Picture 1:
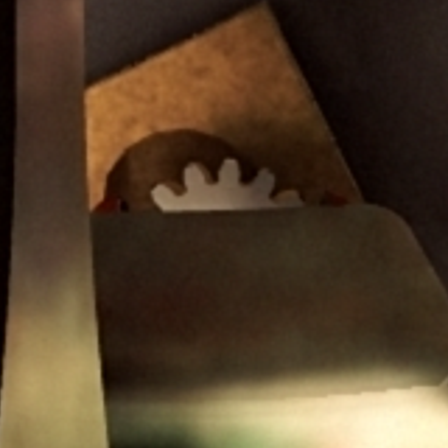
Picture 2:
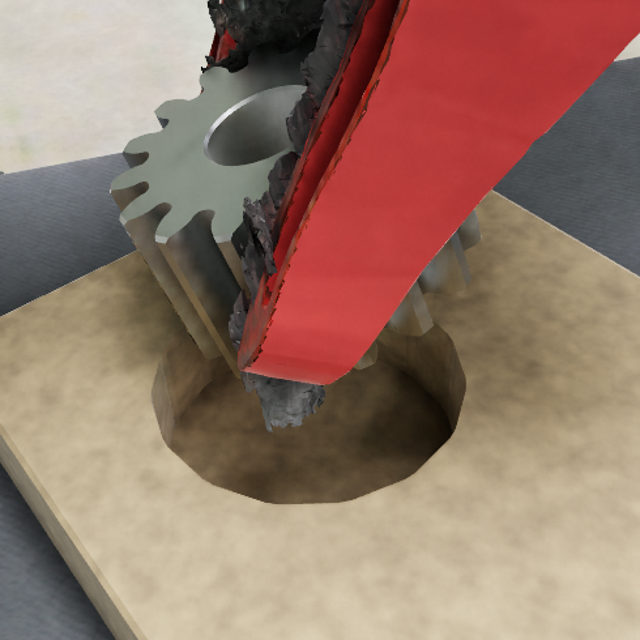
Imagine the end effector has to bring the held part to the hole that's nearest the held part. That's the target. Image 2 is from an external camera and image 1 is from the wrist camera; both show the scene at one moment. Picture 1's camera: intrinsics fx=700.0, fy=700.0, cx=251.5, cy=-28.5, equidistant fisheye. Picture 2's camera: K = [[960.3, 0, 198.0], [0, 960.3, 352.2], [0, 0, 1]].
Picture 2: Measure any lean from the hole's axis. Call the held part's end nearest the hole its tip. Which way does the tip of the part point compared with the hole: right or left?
Right
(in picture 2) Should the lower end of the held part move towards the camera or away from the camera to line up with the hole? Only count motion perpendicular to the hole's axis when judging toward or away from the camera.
towards
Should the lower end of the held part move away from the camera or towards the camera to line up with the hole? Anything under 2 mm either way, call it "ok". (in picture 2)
towards
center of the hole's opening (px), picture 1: (184,208)
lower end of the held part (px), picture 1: (226,244)
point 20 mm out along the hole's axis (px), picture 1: (172,238)
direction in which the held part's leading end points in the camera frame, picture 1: [-0.01, 0.27, 0.96]
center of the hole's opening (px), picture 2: (304,378)
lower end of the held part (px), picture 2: (327,270)
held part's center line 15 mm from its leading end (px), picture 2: (290,188)
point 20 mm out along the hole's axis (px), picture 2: (297,266)
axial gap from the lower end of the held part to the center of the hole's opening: 0.0088 m
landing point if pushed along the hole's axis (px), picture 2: (329,317)
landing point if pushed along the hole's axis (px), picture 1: (228,231)
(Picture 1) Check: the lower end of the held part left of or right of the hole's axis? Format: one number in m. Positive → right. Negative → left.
+0.0124
